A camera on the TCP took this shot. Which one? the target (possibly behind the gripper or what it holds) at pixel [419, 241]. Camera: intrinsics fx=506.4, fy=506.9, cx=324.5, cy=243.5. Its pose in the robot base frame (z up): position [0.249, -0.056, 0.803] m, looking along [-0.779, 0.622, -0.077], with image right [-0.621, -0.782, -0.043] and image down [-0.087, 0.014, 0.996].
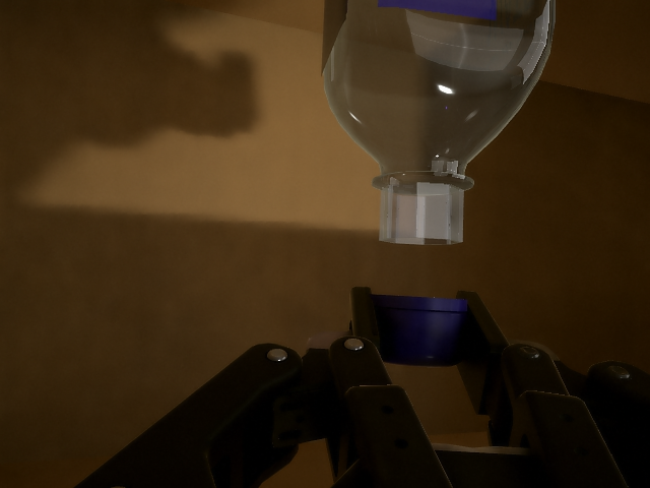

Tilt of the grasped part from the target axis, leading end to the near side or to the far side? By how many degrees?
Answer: far side, 1.0 degrees

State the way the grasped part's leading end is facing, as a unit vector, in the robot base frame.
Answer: [-0.02, 0.00, -1.00]

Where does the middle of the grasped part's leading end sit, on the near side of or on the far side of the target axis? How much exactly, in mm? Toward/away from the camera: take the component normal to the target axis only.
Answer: Can't tell exactly from this view: probably between 10.0 mm to the near side and 6.0 mm to the far side. A closer look or another angle would help.

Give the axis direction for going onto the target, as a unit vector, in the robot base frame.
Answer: [0.00, 0.00, -1.00]

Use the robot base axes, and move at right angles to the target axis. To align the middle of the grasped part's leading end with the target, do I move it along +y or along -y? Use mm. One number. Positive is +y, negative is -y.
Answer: -1.4

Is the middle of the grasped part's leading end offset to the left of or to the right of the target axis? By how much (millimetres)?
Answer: left, 0.5 mm
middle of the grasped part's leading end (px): (416, 296)
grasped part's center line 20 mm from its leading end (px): (414, 361)
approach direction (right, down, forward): [0.04, -1.00, 0.08]
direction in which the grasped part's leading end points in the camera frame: [0.06, -0.99, 0.09]
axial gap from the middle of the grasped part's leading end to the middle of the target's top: 17.3 mm
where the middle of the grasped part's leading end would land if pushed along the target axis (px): (418, 241)
